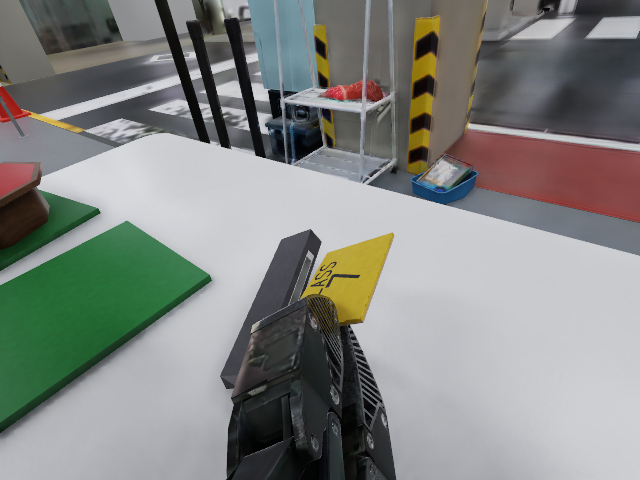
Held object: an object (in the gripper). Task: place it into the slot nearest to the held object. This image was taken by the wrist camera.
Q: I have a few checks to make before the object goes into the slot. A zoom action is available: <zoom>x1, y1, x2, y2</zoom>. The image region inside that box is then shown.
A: <zoom>210, 210, 430, 430</zoom>
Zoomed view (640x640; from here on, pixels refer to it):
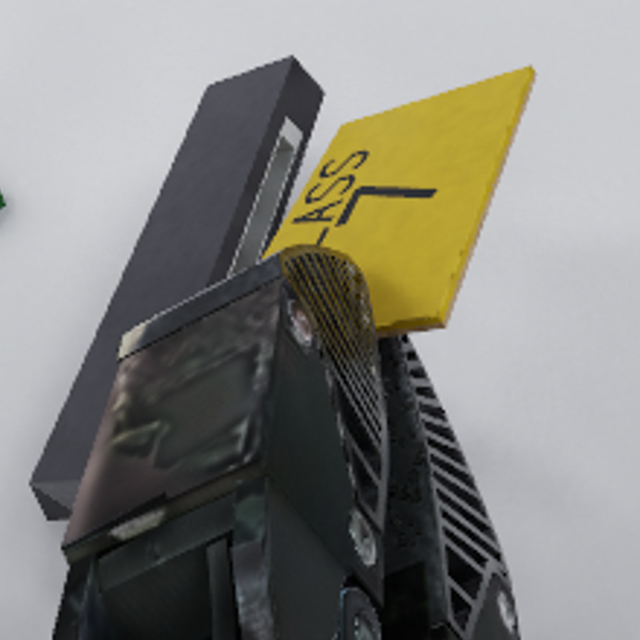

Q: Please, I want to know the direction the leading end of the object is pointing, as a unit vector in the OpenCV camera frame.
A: [-0.78, 0.27, 0.57]

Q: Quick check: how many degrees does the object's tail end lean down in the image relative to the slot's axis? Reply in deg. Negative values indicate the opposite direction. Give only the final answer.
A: -0.8

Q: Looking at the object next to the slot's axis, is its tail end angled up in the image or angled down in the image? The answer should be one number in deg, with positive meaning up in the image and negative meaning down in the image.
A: 0.8

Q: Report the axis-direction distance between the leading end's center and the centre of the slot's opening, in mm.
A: 17.1 mm

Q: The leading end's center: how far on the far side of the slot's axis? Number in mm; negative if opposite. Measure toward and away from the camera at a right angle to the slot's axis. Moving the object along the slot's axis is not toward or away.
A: -3.8

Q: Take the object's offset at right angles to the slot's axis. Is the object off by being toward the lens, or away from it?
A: Toward the lens, 3.8 mm.

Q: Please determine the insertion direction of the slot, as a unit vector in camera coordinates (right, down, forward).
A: [-0.78, 0.25, 0.57]

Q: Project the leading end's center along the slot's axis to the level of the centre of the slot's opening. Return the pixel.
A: (225, 242)

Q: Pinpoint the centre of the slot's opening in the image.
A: (243, 269)

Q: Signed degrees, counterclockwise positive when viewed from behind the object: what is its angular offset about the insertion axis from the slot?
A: -12.7

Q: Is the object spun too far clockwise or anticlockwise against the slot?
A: clockwise

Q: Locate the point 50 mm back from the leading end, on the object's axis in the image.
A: (495, 177)

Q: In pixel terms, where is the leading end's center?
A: (285, 229)
